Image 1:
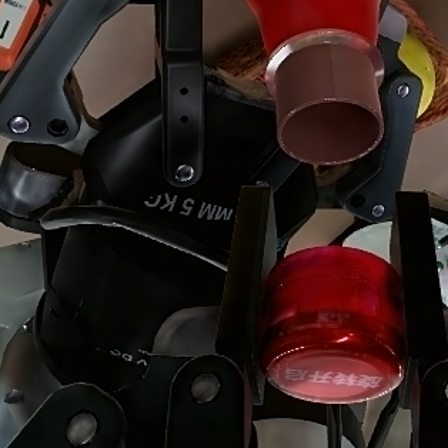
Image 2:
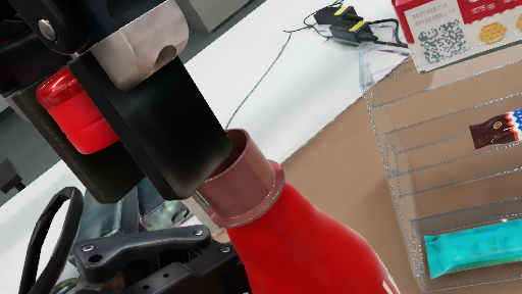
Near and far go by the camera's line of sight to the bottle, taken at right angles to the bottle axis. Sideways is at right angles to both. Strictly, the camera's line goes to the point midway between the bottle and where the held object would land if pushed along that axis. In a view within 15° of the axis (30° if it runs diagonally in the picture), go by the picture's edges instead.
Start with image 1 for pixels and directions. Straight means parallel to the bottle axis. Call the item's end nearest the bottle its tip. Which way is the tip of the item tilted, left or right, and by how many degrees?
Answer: Right, 5 degrees

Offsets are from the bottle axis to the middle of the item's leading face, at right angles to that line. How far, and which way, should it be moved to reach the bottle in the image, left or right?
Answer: 2.6 mm right

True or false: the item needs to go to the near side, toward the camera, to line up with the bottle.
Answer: True

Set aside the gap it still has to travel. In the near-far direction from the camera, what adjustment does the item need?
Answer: Move it nearer the camera.

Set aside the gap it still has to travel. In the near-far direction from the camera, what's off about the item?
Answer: It's too far from the camera.

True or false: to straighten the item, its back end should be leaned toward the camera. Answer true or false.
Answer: false

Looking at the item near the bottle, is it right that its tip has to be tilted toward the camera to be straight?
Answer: Yes

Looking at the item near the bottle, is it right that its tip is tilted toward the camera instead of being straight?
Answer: No
